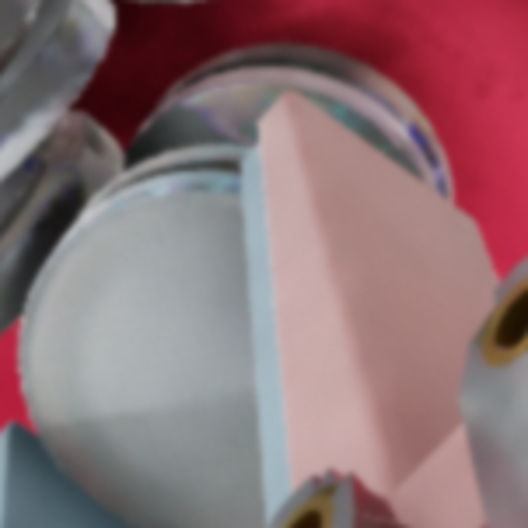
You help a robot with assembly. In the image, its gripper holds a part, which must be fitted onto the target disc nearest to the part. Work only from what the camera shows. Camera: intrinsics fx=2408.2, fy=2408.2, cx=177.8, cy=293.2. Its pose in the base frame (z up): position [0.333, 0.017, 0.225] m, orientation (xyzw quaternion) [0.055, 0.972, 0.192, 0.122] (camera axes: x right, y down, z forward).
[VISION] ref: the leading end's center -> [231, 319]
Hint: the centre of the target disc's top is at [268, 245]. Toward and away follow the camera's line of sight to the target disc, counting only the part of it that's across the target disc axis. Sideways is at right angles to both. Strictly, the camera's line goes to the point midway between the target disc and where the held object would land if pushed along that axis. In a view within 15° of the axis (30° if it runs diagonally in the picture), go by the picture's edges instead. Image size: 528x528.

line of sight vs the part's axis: 23°
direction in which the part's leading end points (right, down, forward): [0.18, -0.35, 0.92]
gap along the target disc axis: 18.4 mm
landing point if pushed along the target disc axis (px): [268, 244]
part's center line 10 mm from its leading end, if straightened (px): [208, 366]
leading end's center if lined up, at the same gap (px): [230, 321]

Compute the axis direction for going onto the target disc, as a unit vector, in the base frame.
[0.00, 0.00, -1.00]

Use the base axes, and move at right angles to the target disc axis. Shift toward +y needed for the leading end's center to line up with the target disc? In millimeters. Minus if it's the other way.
0.2

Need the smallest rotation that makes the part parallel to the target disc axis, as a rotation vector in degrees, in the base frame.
[-2, 2, 0]
